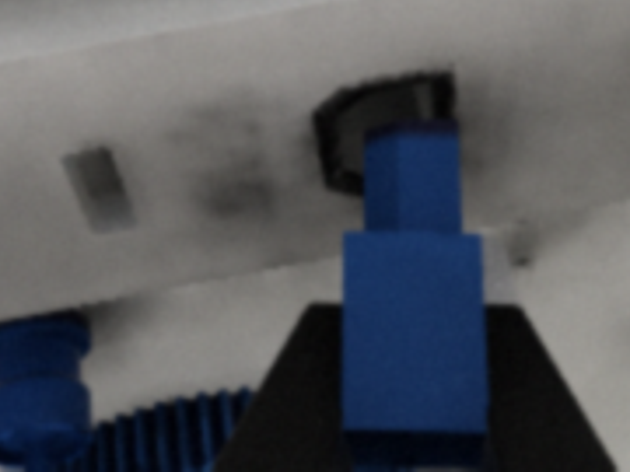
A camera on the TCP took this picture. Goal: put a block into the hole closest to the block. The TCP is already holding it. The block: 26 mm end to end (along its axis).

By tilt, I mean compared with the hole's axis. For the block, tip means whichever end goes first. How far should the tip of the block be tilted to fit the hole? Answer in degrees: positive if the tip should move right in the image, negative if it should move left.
-12.6°

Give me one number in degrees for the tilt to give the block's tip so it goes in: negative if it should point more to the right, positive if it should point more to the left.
+12.6°

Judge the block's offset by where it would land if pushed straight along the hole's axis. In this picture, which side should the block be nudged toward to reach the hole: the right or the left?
It should be nudged toward the left.

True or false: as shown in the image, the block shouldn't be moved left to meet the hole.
False

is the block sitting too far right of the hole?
yes

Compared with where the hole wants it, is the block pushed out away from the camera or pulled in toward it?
Pulled in

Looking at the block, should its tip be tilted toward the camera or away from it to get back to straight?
away
